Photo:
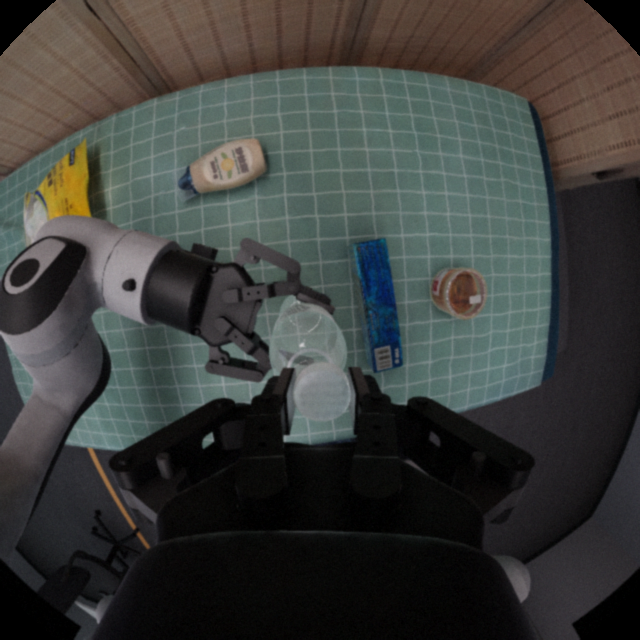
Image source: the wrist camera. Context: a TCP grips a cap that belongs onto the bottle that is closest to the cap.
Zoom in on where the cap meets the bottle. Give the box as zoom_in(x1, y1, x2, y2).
zoom_in(280, 320, 380, 420)
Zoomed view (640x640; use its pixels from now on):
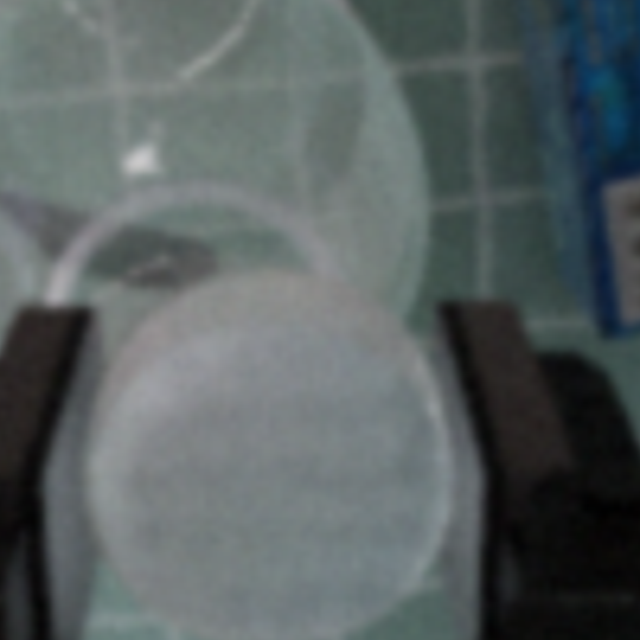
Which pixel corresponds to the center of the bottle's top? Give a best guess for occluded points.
(204, 382)
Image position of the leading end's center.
(267, 428)
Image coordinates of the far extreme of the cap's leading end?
(291, 578)
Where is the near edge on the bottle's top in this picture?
(182, 252)
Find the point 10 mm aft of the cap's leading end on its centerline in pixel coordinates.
(267, 478)
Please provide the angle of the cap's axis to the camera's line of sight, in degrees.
24.4°
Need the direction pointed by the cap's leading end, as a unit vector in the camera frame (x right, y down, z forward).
[0.00, -0.19, 0.98]
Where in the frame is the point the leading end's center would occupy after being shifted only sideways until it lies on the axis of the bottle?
(211, 433)
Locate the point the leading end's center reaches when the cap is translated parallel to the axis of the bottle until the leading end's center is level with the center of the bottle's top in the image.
(256, 378)
